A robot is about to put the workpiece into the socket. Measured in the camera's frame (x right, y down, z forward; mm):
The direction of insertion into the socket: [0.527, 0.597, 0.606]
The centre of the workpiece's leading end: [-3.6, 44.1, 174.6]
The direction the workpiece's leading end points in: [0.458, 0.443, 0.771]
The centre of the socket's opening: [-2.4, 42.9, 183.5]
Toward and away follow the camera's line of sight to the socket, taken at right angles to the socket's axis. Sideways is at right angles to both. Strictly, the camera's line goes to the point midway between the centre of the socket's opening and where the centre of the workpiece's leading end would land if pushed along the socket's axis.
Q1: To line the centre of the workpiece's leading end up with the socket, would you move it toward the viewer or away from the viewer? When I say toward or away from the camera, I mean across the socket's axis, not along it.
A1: Away

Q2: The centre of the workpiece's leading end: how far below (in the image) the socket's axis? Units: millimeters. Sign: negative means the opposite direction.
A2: 3

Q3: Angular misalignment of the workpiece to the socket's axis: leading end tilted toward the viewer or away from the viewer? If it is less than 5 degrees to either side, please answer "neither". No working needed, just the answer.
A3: Away

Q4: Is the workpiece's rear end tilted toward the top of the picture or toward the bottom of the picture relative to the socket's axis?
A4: Down
